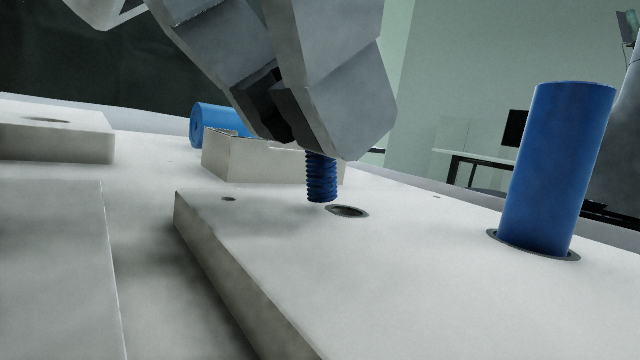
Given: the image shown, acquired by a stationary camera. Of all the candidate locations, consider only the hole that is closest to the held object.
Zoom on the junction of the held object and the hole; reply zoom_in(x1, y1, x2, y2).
zoom_in(250, 110, 380, 240)
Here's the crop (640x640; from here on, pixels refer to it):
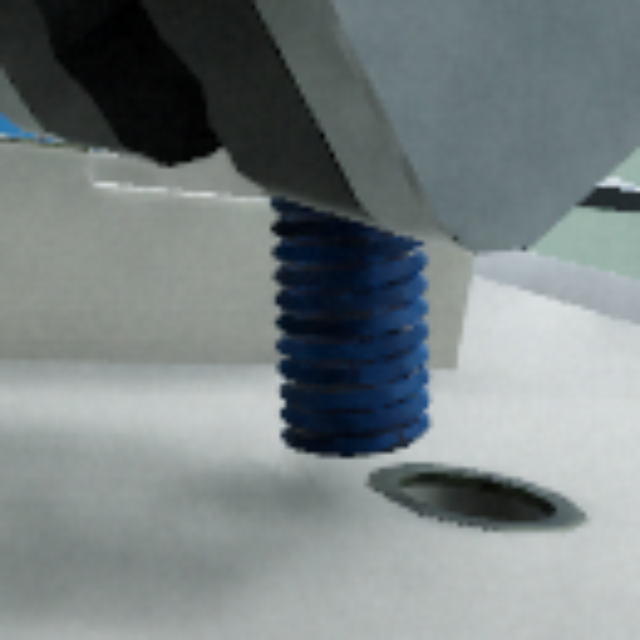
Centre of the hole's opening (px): (476, 496)
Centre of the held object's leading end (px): (355, 431)
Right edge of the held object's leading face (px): (432, 432)
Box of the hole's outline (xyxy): [397, 473, 556, 522]
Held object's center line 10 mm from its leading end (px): (349, 251)
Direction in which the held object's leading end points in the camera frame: [0.03, 0.96, 0.28]
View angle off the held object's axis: 70°
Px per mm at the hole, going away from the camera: 4.5
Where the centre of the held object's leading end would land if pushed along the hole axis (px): (347, 484)
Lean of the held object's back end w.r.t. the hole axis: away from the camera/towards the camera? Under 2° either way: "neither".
Towards
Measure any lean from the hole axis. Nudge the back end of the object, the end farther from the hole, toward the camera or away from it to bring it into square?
Away from it
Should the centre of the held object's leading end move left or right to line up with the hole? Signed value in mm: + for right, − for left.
7.1
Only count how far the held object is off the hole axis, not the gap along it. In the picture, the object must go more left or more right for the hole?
More right
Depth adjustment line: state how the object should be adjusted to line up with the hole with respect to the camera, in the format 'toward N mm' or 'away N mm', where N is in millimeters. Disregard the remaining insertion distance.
away 2.3 mm
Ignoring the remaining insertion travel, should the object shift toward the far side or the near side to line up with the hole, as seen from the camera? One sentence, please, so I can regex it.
It should shift toward the far side.
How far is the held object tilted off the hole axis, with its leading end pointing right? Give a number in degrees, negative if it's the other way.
10
